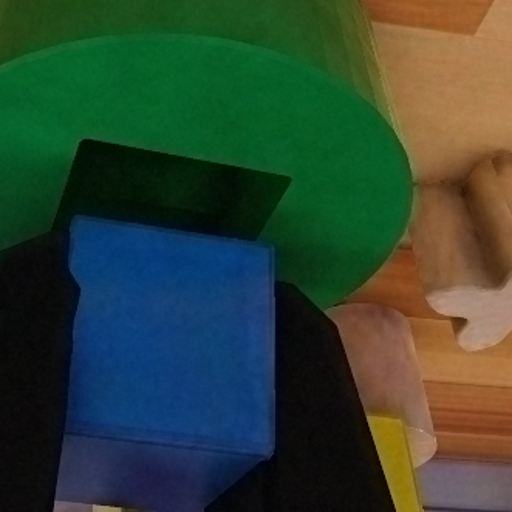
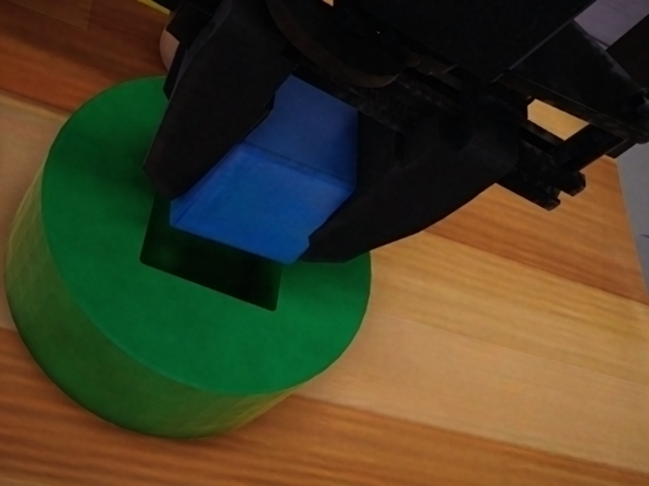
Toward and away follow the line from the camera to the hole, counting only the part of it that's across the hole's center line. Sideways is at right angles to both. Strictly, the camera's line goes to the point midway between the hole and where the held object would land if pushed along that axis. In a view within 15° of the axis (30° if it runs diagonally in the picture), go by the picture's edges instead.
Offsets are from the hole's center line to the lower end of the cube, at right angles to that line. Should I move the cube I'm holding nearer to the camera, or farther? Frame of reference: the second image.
I should move it nearer.

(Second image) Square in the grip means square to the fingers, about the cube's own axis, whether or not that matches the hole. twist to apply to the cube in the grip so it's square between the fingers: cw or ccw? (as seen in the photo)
cw

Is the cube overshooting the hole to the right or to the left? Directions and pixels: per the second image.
left

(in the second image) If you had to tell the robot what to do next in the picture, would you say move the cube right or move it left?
I'd say move it right.

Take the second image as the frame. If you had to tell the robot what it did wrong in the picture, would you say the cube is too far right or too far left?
I'd say it's too far left.

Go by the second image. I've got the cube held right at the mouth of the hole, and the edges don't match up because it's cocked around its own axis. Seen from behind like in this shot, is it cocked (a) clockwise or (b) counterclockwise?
b

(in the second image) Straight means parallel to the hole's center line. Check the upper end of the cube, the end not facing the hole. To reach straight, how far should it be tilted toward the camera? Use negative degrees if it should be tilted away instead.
6°

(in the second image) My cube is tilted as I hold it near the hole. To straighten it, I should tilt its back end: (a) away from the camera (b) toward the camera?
b
